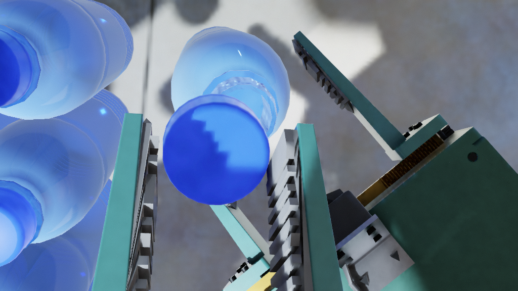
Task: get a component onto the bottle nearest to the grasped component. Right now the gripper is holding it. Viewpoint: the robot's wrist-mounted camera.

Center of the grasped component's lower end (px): [214, 144]
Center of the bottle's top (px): [243, 117]
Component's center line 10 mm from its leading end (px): [216, 153]
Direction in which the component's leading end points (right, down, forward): [-0.15, -0.24, 0.96]

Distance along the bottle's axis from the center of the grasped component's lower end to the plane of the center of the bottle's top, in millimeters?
Unclear from nearly end-on: roughly 32 to 50 mm. A look from the side would settle it.
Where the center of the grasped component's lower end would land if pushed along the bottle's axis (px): [210, 118]

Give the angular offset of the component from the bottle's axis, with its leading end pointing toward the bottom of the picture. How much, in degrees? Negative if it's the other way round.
1

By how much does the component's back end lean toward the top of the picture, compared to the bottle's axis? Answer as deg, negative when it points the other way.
1

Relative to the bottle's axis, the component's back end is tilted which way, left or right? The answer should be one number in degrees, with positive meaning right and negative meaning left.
1
